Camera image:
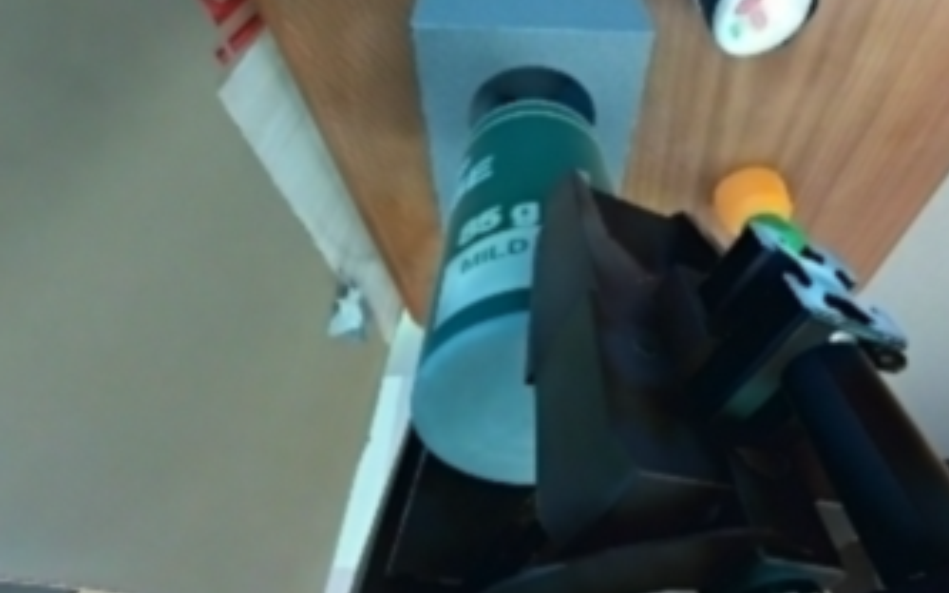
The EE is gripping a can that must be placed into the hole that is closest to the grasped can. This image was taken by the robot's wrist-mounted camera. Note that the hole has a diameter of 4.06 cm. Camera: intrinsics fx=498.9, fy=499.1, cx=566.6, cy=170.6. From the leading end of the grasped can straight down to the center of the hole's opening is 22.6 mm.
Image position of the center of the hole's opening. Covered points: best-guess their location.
x=532, y=120
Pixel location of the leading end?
x=533, y=164
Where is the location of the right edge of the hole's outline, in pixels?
x=595, y=118
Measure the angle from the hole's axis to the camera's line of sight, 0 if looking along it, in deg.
39.2°
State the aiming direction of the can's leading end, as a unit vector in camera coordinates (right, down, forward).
[-0.08, -0.50, 0.86]
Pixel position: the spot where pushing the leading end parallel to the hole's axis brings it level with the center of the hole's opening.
x=531, y=115
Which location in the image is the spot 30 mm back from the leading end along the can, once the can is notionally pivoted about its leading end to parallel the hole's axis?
x=537, y=251
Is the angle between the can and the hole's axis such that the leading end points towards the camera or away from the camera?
Away
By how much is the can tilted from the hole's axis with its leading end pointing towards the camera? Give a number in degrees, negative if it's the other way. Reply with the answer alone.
-15.0
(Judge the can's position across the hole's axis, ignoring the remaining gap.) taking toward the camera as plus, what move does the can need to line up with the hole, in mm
-2.2 mm
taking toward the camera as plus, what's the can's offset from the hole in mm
+2.2 mm
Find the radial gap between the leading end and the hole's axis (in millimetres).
2.2 mm
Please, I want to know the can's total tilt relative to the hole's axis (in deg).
15.0°
